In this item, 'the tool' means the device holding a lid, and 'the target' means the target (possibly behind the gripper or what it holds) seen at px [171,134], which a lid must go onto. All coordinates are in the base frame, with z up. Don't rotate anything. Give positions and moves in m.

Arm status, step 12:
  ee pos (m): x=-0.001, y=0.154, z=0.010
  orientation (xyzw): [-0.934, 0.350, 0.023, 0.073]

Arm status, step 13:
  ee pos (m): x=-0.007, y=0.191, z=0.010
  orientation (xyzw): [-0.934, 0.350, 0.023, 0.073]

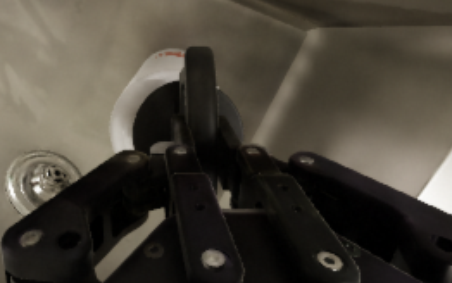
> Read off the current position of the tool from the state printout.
x=-0.007, y=0.191, z=0.010
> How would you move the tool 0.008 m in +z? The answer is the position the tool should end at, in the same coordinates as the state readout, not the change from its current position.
x=-0.007, y=0.191, z=0.018
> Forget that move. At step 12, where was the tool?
x=-0.001, y=0.154, z=0.010
